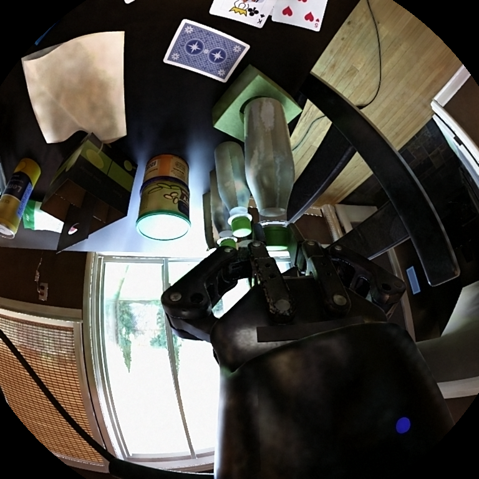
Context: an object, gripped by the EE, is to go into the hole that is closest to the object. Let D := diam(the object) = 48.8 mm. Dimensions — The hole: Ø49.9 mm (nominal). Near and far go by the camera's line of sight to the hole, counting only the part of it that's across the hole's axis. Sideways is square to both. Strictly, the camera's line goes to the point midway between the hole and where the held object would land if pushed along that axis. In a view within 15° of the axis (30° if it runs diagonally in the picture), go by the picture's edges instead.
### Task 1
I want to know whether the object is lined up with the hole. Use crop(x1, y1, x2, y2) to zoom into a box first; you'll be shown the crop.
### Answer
crop(170, 40, 380, 250)
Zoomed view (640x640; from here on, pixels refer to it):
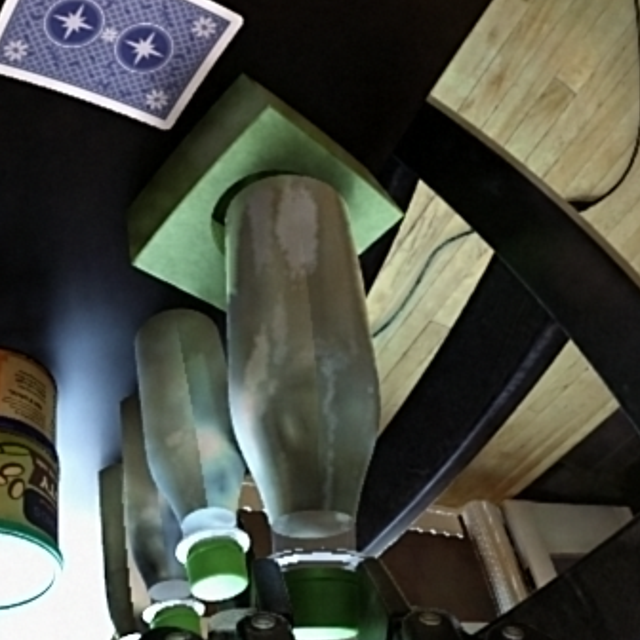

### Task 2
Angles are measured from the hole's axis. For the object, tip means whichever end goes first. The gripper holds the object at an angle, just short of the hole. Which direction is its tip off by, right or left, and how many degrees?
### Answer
Right, 13 degrees

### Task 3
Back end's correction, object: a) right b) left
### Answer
a

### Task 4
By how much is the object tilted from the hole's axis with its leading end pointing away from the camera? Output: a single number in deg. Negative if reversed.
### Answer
-8

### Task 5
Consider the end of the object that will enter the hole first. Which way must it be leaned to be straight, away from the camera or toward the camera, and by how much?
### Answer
Away from the camera, 8°
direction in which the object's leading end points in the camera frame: [0.00, -0.98, 0.20]
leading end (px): [287, 221]
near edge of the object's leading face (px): [264, 178]
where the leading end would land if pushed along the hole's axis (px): [283, 212]

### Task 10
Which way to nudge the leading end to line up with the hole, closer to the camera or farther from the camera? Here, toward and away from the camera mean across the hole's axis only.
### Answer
farther

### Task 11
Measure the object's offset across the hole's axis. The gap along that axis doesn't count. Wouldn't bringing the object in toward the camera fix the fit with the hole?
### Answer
No
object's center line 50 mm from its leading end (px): [297, 312]
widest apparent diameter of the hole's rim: 122 px
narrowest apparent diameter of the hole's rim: 99 px
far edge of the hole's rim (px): [293, 265]
